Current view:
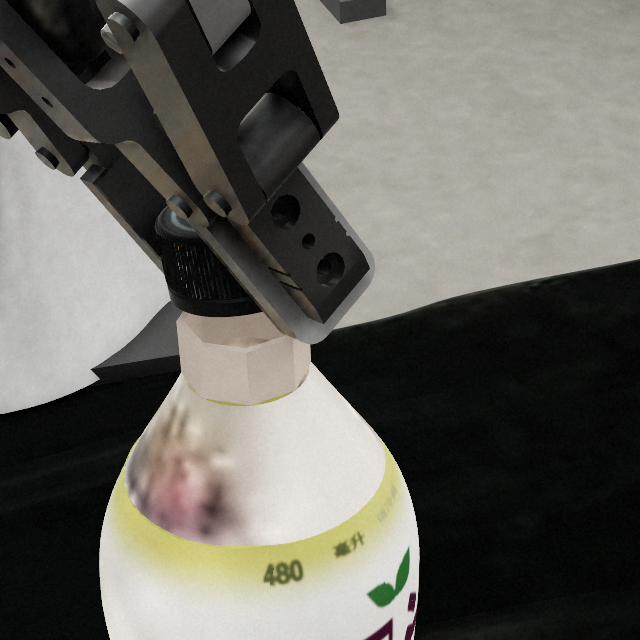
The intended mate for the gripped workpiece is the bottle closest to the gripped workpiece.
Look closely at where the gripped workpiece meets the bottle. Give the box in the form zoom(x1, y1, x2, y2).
zoom(100, 170, 390, 460)
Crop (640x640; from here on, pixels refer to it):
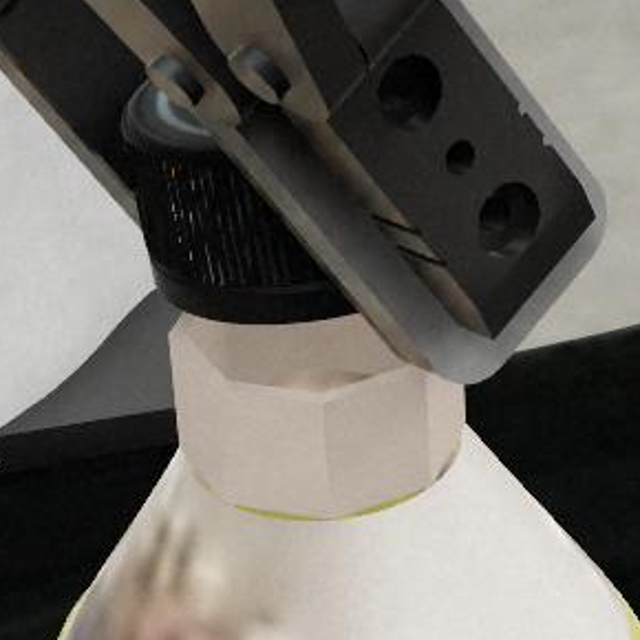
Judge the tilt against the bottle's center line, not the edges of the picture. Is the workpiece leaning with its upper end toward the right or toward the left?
Its upper end is leaning toward the left.
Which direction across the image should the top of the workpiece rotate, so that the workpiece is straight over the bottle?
Right
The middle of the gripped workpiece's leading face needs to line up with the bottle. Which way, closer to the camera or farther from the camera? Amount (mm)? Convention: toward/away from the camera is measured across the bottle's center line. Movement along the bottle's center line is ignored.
Closer, 3 mm
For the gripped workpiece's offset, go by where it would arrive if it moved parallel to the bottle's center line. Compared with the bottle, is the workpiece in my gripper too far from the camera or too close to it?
It's too far from the camera.
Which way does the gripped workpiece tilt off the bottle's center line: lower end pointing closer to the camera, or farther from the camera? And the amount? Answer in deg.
Closer, 8°
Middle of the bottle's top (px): (313, 321)
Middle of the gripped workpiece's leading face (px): (328, 244)
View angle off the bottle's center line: 57°
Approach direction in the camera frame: [0.04, 0.83, 0.55]
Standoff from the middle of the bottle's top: 6 mm
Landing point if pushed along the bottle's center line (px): (333, 303)
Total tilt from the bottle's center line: 11°
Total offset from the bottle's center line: 3 mm
